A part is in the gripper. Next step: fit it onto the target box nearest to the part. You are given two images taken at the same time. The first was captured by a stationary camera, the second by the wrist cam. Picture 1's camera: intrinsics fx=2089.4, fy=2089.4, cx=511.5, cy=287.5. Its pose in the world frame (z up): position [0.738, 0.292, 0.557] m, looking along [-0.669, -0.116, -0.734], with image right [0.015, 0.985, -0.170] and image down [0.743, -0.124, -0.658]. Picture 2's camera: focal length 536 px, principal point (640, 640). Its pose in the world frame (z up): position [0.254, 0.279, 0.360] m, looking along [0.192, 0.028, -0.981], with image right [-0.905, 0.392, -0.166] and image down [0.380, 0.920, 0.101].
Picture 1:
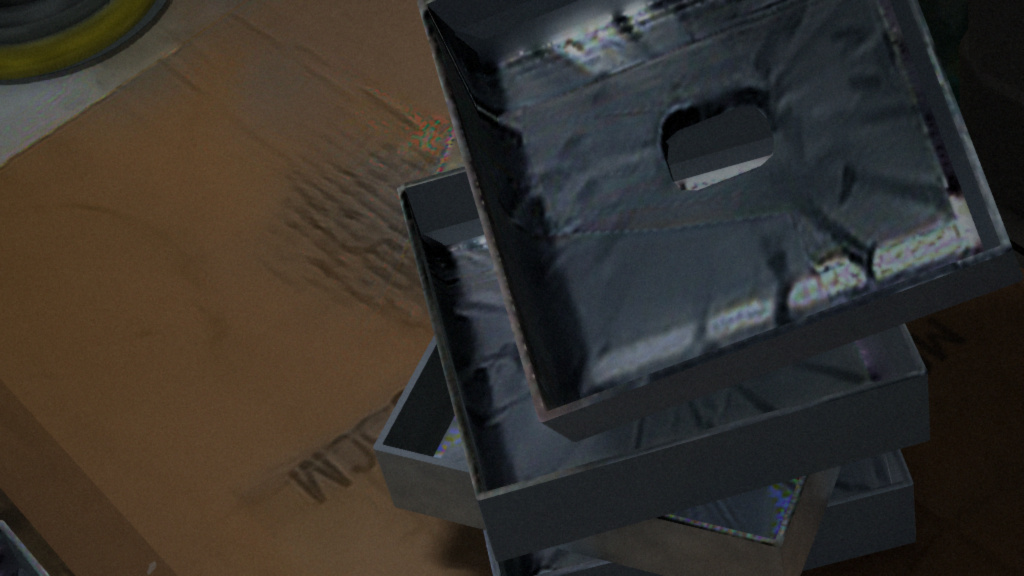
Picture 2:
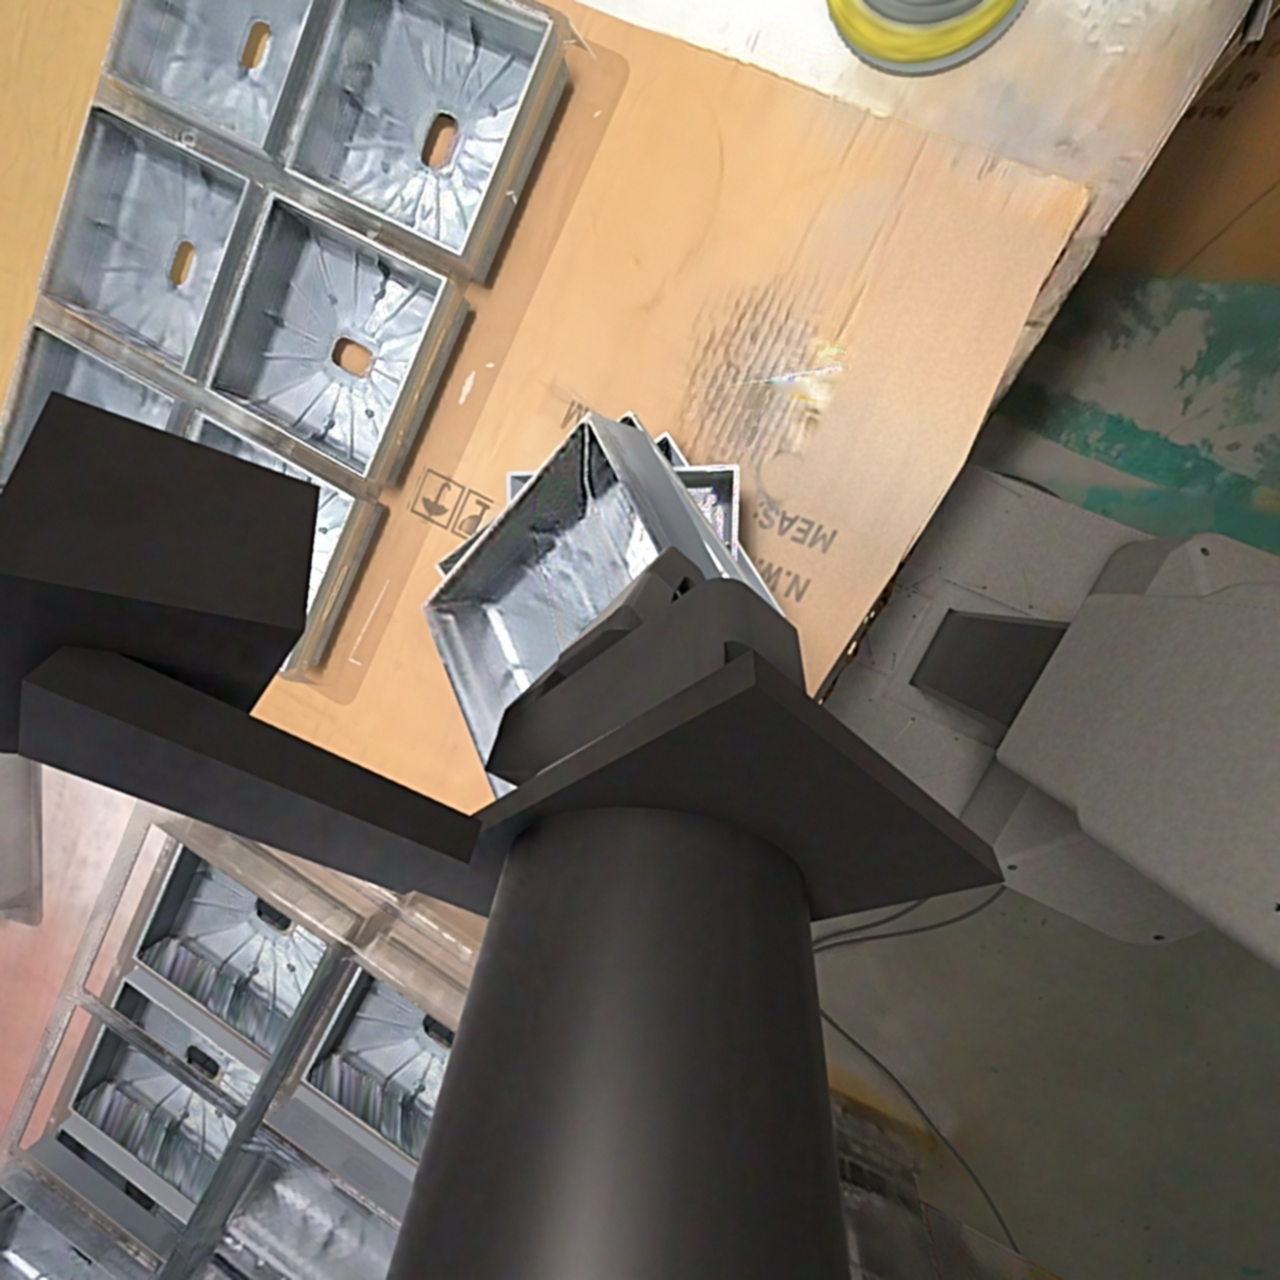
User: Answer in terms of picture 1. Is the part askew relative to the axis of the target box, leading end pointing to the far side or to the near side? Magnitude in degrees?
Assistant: 26° to the far side
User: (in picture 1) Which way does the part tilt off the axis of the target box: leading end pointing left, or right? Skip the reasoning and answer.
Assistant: Right
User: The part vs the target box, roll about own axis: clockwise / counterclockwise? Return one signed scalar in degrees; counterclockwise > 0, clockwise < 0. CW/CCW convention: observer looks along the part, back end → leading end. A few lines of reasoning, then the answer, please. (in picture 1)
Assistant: Across its leading end, its midline runs from (512, 234) to (942, 65)
Matched to the target box, that would run from (515, 244) to (938, 55)
So it's rolled about 3° clockwise
Final answer: -3
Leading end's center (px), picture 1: (721, 152)
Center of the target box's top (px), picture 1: (644, 273)
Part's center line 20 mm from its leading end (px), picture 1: (704, 130)
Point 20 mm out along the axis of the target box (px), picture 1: (635, 227)
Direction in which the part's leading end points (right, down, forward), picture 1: [0.33, 0.24, 0.91]
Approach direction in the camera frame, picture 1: [0.17, 0.66, 0.73]
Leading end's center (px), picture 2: (606, 656)
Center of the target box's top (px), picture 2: (600, 596)
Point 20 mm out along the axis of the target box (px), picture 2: (590, 597)
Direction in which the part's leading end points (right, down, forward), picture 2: [0.61, -0.08, 0.79]
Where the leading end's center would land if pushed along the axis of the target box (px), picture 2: (625, 645)
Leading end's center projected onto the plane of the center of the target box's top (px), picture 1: (735, 256)
